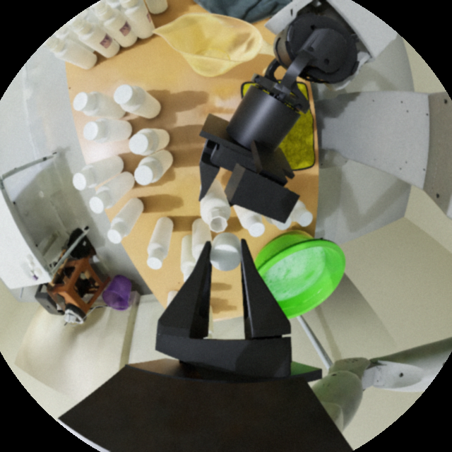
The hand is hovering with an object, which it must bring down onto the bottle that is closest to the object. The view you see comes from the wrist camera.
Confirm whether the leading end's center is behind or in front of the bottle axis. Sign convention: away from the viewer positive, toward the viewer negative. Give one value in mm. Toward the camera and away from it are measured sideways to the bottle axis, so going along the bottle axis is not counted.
3
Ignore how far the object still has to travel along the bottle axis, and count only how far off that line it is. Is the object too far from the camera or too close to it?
Too far from the camera, by 3 mm.
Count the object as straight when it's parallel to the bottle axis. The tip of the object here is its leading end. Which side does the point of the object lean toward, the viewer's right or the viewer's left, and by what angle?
The viewer's right, 9°
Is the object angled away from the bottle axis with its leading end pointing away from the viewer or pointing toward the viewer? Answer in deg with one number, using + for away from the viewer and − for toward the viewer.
10
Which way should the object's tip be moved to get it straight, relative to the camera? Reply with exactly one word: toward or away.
toward
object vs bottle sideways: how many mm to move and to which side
3 mm, left
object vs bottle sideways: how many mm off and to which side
3 mm, right
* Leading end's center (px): (226, 245)
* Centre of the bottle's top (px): (218, 224)
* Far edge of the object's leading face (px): (228, 257)
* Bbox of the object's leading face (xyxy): [212, 232, 240, 257]
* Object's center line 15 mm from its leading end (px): (225, 253)
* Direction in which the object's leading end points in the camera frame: [0.04, -0.37, 0.93]
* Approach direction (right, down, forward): [-0.14, -0.49, 0.86]
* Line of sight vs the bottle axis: 30°
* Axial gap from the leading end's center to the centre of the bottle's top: 35 mm
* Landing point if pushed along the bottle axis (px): (221, 225)
